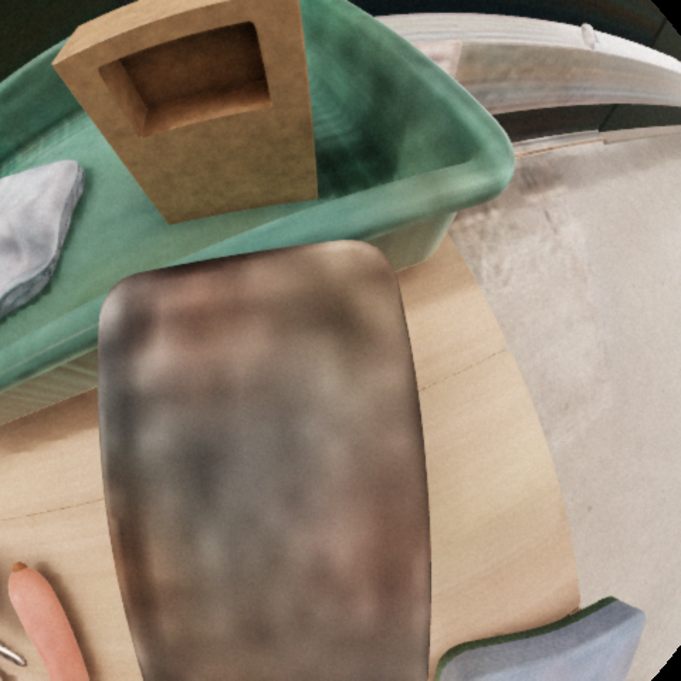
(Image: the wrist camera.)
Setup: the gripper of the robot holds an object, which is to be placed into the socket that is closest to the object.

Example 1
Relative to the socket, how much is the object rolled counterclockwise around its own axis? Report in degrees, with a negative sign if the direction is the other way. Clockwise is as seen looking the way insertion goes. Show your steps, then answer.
Across its leading end, its midline runs from [152, 305] to [358, 275]
Matched to the socket, that would run from [153, 306] to [358, 274]
So it's rolled about 2° clockwise
So: -2
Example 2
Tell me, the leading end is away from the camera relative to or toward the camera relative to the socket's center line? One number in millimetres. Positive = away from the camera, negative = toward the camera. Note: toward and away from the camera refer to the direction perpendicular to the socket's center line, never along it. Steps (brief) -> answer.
Leading end at [251, 289], socket at [187, 83]
Gap along the axis ≈ 80.1 mm
Pushed straight in, it lands at [239, 74]
Its miss has a component of 9.2 px toward the camera
Scale that way ≈ 2.36 px/mm
Offset = 9.2 / 2.36 = 3.9 mm
So: -3.9
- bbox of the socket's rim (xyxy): [95, 20, 272, 138]
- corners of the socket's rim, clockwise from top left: [95, 68], [254, 20], [272, 107], [139, 138]
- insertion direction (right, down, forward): [-0.08, -0.96, 0.27]
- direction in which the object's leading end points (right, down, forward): [-0.10, -0.96, 0.26]
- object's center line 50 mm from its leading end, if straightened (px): [271, 545]
